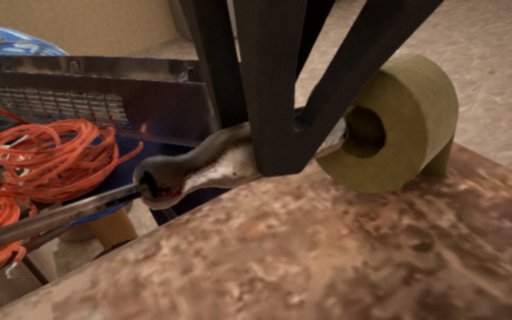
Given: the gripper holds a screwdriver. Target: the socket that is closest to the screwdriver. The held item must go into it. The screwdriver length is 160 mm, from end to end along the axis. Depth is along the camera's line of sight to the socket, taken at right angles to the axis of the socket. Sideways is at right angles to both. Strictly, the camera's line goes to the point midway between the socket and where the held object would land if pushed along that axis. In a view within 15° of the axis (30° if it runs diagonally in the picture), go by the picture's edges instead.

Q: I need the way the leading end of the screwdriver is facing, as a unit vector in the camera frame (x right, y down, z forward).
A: [0.82, -0.29, 0.49]
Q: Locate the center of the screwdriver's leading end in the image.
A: (334,123)
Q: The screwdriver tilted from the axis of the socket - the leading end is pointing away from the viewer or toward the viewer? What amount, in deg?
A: toward, 12 deg
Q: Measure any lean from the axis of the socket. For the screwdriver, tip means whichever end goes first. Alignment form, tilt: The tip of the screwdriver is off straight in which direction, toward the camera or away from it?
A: The tip is off straight by 12° toward the camera.
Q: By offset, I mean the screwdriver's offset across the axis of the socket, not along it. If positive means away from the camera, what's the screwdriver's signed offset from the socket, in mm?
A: +3.3 mm
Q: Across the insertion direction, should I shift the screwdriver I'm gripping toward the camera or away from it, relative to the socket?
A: I should shift it toward the camera.
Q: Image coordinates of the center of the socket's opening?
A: (358,132)
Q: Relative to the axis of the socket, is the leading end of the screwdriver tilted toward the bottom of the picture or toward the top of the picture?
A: down
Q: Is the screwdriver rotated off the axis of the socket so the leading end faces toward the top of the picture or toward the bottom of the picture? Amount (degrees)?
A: down, 8 deg
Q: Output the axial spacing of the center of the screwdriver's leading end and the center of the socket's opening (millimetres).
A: 4.7 mm
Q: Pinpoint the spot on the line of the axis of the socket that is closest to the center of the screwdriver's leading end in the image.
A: (351,136)
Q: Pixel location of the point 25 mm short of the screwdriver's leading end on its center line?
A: (277,143)
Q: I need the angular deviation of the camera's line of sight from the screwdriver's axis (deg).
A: 47 deg
